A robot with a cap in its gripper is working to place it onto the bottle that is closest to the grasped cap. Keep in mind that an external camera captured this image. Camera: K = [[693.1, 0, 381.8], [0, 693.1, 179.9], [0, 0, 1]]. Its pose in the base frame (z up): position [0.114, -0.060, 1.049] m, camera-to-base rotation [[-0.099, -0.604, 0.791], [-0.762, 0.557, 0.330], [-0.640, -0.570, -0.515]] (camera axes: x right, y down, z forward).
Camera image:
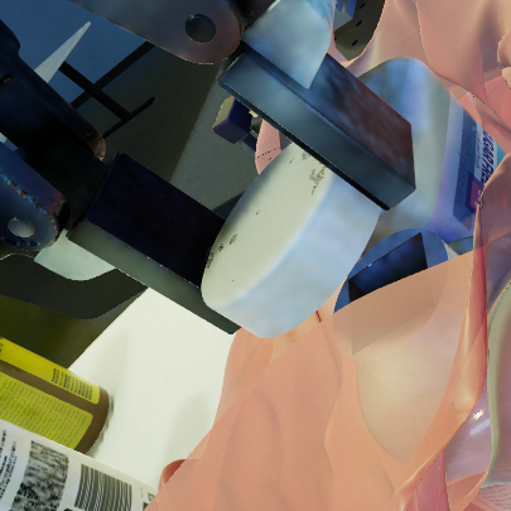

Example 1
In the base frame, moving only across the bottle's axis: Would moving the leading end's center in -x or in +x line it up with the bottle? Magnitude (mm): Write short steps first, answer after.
Move down in the image ≈ -1.5 mm, along [-0.52, 0.86, 0.00]
Move away from the camera ≈ 0.5 mm, along [0.86, 0.52, 0.00]
x: -1.5 × -0.52 + 0.5 × 0.86 = 1.2 mm
Answer: +x, 1.2 mm

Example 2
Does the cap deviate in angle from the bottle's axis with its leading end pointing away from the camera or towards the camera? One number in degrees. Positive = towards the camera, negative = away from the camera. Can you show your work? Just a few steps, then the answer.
If it were straight, the cap would be seen about 60° from end-on
It's seen about 67° from end-on
Its rear end leans 67 - 60 = 7° away from the camera, so its leading end points towards the camera
Answer: 7

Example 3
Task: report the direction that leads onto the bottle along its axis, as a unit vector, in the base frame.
[0.00, 0.00, -1.00]

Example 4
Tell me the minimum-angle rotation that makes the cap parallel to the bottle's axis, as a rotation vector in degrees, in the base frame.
[5, -5, 0]

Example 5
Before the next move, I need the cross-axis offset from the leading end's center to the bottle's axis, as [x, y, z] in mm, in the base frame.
[1.2, -1.1, 0.0]

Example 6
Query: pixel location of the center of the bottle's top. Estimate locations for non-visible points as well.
(387, 291)

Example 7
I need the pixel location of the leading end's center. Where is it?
(312, 244)

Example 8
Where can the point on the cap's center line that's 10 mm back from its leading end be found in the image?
(271, 215)

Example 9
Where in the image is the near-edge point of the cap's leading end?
(349, 273)

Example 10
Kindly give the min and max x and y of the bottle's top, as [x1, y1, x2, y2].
[331, 227, 448, 361]

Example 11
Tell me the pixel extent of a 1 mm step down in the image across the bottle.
4.9

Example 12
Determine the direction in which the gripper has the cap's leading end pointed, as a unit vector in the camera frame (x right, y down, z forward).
[0.71, 0.57, 0.41]

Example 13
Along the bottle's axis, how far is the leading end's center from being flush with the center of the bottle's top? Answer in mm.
21.4 mm

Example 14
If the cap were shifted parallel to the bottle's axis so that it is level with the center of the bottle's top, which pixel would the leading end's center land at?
(384, 298)
